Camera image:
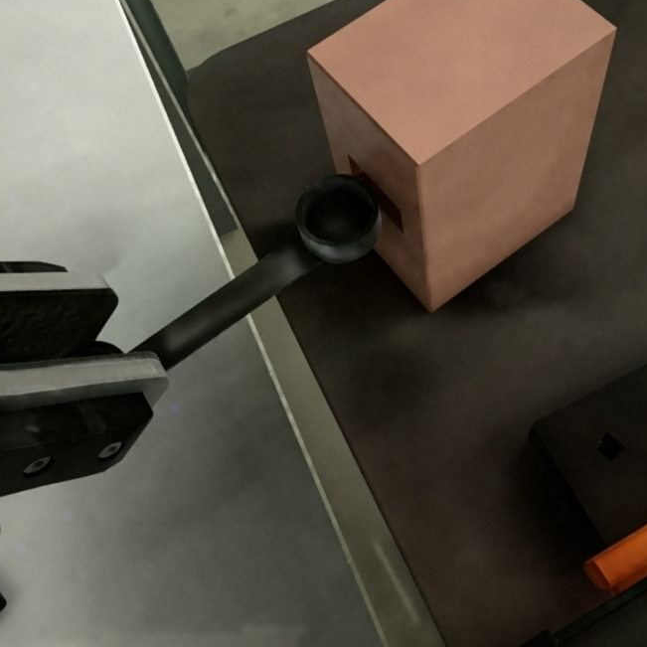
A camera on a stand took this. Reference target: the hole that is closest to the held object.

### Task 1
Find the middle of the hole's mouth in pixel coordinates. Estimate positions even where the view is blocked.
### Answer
(375, 193)

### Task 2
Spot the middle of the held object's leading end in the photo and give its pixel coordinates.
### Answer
(372, 195)

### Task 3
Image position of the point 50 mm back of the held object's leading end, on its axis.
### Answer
(191, 324)

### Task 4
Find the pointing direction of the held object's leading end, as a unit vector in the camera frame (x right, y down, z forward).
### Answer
[0.79, -0.58, 0.17]

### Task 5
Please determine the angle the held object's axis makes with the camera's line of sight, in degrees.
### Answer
75°

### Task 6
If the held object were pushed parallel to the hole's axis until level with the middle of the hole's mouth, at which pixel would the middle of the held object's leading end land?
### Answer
(376, 191)

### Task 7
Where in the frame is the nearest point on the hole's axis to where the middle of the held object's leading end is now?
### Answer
(371, 196)

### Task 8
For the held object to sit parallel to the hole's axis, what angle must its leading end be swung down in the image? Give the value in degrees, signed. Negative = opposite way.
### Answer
1

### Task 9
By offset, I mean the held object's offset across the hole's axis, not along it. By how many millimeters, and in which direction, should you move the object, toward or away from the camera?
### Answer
1.8 mm away from the camera

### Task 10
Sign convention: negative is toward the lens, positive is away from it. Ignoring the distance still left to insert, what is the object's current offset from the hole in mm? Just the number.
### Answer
-1.8
